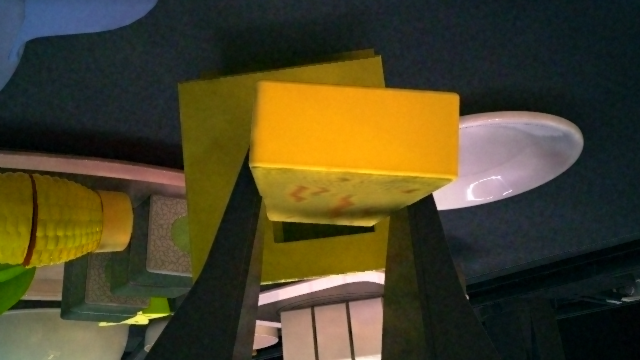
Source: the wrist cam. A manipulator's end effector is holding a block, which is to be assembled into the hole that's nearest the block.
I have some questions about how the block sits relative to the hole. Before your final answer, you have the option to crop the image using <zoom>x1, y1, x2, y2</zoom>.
<zoom>160, 40, 470, 350</zoom>
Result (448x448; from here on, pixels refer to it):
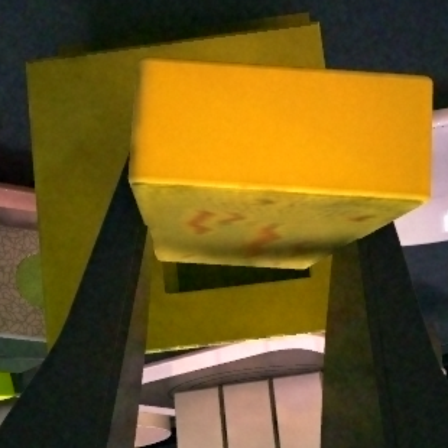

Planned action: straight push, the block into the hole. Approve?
No. Swing the block's rear end 7.3 degrees to the left, pivoting on its leading end. Turn it 9.7 degrees anticlockwise, as seen from its rear end. Shift the block 1.7 mm toward the bottom of the picture. Then guide it straight in.
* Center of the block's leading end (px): [233, 233]
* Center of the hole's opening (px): [234, 251]
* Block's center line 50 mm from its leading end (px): [258, 181]
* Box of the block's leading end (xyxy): [156, 197, 308, 269]
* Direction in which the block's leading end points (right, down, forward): [-0.05, 0.15, 0.99]
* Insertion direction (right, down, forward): [0.07, 0.16, 0.98]

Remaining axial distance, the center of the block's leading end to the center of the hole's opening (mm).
Can't tell exactly from nearly end-on: probably 7 to 24 mm. A side view would help.
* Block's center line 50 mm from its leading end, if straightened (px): [201, 176]
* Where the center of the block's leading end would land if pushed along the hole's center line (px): [237, 241]
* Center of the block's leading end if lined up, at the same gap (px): [230, 243]
